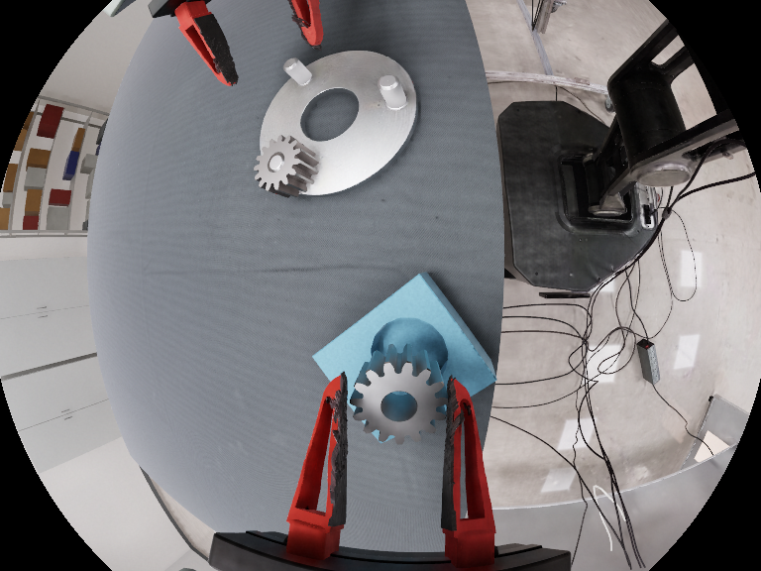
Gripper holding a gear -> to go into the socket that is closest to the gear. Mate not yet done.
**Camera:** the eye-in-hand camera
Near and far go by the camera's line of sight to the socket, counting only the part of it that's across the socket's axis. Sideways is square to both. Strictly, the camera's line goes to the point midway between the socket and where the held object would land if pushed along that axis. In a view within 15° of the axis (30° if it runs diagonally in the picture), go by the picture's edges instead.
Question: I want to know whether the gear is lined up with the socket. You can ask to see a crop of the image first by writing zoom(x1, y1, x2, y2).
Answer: zoom(280, 280, 470, 470)
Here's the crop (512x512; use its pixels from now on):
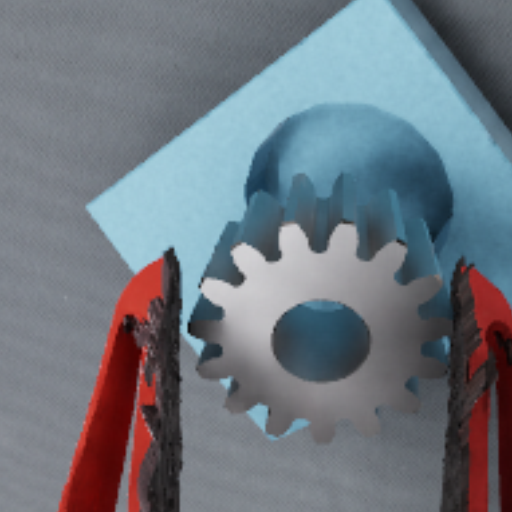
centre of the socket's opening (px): (346, 205)
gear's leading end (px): (325, 275)
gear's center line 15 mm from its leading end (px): (323, 312)
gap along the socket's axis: 17.5 mm
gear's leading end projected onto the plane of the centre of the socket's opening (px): (343, 242)
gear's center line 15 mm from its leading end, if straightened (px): (307, 310)
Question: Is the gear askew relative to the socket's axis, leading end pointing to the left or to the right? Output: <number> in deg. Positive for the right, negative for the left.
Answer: -10
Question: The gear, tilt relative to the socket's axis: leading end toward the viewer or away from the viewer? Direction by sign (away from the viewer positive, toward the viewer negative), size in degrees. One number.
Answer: +4
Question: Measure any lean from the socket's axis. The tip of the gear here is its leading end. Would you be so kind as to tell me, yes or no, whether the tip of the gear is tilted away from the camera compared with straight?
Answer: Yes
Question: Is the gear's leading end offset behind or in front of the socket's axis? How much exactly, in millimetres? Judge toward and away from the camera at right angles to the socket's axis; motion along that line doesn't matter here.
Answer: behind, 7.8 mm
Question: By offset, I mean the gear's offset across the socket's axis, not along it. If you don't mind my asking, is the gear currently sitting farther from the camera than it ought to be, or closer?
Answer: farther
